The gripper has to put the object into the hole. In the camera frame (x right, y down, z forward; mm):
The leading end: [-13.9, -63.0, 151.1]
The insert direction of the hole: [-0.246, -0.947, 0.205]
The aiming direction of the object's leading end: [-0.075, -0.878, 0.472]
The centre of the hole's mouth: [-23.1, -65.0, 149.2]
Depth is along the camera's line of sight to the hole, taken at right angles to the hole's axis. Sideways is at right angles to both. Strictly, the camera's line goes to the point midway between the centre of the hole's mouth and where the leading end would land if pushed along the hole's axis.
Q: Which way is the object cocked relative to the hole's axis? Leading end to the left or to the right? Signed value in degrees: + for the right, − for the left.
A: 9
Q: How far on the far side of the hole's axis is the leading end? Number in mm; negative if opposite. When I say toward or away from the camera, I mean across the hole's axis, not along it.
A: 2.6
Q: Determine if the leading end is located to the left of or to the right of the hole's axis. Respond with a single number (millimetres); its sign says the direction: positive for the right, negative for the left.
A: 8.4
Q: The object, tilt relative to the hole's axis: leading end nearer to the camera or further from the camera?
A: further
